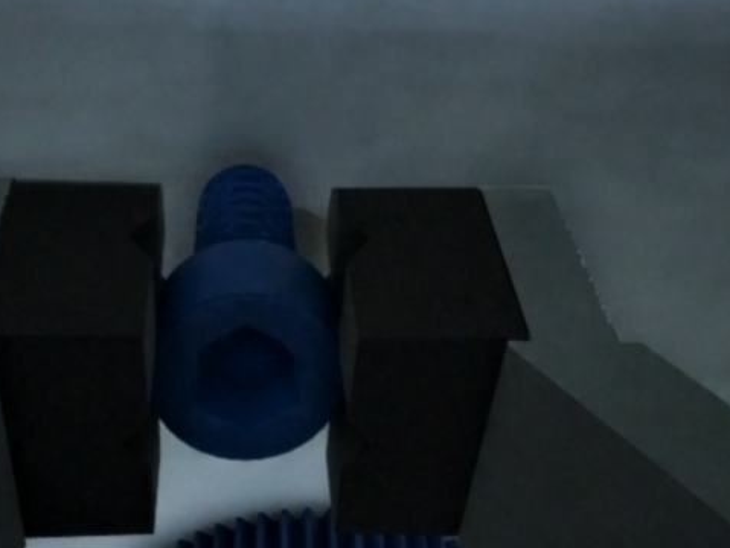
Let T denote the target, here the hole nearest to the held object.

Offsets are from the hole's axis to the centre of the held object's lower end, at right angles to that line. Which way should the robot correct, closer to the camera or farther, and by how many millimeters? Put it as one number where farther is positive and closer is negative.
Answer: +7 mm

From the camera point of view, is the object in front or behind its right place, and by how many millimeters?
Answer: In front, 7 mm

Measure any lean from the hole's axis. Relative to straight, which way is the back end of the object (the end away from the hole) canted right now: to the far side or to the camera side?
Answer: Camera side

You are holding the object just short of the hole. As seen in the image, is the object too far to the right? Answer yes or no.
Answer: No

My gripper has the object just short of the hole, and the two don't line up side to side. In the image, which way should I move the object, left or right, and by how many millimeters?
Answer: Right, 4 mm

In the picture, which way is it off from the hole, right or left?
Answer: left
